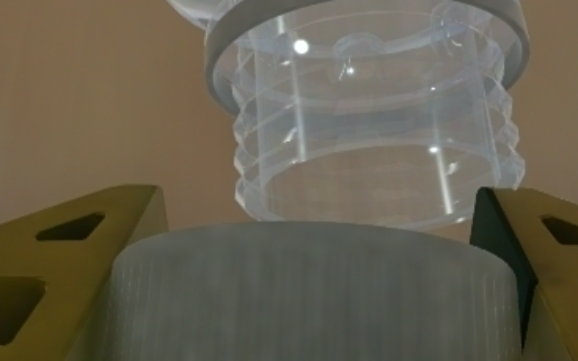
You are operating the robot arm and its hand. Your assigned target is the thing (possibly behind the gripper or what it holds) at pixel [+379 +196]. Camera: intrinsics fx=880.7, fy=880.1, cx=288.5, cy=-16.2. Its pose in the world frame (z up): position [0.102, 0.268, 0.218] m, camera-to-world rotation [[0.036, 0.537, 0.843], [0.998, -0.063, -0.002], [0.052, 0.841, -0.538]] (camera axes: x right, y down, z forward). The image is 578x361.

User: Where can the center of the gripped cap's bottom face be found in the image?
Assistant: (312, 278)
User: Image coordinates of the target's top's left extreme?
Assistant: (235, 207)
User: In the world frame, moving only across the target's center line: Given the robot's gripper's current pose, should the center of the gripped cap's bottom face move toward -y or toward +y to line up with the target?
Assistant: +y
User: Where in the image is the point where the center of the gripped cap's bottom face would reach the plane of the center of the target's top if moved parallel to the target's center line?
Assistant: (306, 180)
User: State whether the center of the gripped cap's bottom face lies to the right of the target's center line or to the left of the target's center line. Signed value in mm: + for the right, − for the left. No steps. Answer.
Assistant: -6.9
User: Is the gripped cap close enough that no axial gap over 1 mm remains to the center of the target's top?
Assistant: no
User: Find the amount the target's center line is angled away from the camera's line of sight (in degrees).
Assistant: 71
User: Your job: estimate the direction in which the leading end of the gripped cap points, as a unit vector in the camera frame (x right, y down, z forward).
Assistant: [0.04, -0.85, 0.52]
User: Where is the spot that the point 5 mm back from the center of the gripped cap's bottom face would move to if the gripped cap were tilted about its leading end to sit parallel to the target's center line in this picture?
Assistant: (316, 338)
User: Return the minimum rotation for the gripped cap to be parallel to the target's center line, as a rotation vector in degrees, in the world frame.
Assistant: [-5, -1, 0]
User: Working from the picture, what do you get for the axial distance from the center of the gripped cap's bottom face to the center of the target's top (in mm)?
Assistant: 9.0
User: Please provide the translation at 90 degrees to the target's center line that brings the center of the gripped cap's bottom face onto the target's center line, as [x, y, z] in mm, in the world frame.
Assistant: [5.7, 7.2, 0.0]
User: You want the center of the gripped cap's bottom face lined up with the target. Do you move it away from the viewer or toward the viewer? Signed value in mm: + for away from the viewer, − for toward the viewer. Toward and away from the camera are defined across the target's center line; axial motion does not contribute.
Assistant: 6.0
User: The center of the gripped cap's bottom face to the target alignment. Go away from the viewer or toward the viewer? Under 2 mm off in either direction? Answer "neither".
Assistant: away
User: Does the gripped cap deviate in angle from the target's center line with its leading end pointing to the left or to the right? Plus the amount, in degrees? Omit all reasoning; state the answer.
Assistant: 5 degrees right
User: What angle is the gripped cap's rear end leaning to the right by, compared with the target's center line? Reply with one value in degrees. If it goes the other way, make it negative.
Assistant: -5
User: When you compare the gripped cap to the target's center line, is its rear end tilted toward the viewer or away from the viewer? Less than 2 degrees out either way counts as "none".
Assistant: none
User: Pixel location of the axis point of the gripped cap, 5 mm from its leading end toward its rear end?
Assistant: (311, 339)
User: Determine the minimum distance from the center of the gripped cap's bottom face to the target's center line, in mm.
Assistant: 9.2
